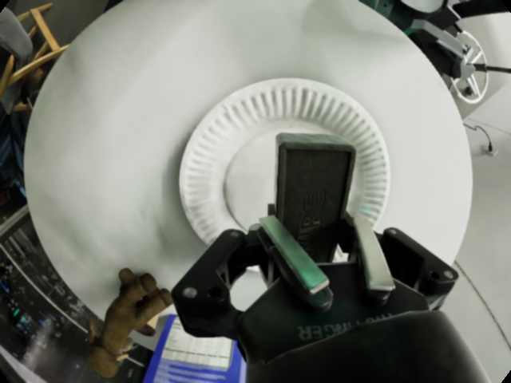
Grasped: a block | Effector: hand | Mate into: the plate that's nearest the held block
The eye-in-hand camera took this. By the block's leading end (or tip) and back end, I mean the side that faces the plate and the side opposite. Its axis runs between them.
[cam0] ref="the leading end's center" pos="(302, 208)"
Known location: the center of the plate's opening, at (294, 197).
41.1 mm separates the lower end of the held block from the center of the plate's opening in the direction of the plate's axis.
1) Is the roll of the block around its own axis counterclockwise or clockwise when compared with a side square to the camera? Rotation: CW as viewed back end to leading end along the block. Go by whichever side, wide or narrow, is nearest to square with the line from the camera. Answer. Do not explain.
Clockwise
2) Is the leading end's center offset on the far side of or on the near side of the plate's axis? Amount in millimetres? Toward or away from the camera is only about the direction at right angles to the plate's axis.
Near side, 10 mm
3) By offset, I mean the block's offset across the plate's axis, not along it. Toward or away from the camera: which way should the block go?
Away from the camera
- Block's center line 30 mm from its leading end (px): (309, 230)
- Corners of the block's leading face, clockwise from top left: (275, 131), (341, 134), (319, 261), (270, 263)
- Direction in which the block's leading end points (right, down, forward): [0.04, -0.45, 0.89]
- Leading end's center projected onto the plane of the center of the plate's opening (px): (296, 187)
